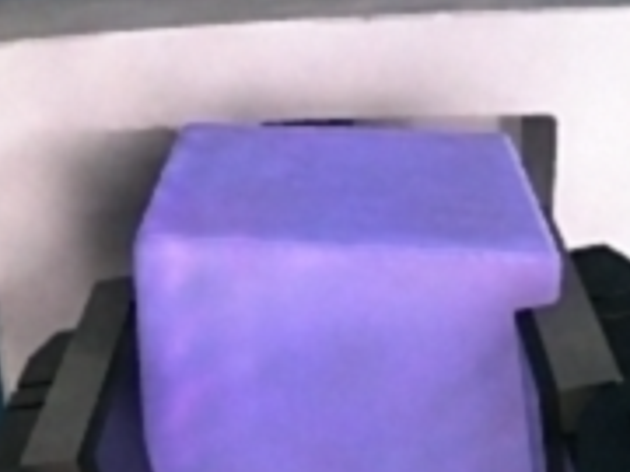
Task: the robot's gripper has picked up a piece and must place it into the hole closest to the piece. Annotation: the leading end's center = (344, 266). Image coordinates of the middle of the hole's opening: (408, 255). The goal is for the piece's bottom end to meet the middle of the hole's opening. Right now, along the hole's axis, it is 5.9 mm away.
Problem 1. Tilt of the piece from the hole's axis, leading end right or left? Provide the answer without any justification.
Right
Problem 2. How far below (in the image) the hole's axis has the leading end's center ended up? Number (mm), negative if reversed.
-1.9
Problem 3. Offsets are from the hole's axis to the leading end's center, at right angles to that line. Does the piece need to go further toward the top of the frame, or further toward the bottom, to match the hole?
Further toward the bottom
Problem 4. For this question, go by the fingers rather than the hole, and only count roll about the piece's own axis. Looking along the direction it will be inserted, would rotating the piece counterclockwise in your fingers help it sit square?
Yes
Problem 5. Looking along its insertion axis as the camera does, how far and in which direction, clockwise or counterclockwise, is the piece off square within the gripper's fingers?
It's 10° clockwise off square in the fingers.
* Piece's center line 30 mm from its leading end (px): (346, 400)
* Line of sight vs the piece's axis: 25°
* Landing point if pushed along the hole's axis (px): (333, 246)
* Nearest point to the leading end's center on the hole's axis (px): (422, 275)
